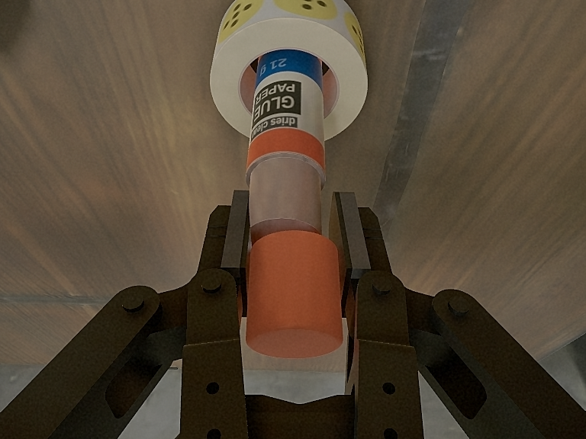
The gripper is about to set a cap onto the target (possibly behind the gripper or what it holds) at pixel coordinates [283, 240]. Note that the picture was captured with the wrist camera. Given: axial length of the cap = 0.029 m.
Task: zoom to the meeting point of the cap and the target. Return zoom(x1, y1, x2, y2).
zoom(180, 170, 400, 390)
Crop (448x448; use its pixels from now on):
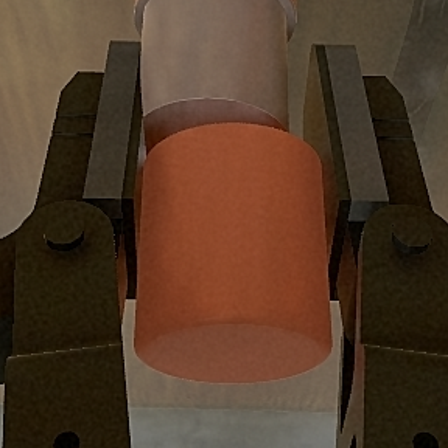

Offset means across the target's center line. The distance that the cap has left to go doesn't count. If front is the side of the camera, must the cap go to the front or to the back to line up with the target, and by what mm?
To the front, 2.8 mm.

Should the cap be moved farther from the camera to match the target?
No

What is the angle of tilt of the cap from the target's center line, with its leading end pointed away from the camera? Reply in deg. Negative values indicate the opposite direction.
0

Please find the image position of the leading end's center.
(232, 171)

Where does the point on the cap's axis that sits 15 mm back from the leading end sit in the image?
(232, 262)

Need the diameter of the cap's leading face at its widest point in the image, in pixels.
178

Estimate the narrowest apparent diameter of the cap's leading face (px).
89

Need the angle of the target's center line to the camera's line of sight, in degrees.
58

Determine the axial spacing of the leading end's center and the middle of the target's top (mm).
3.1

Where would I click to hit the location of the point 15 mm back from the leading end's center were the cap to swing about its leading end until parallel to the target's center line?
(230, 262)

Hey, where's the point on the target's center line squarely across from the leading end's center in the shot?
(209, 160)

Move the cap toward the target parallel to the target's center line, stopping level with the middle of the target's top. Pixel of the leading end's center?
(232, 153)

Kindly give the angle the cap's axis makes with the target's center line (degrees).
1
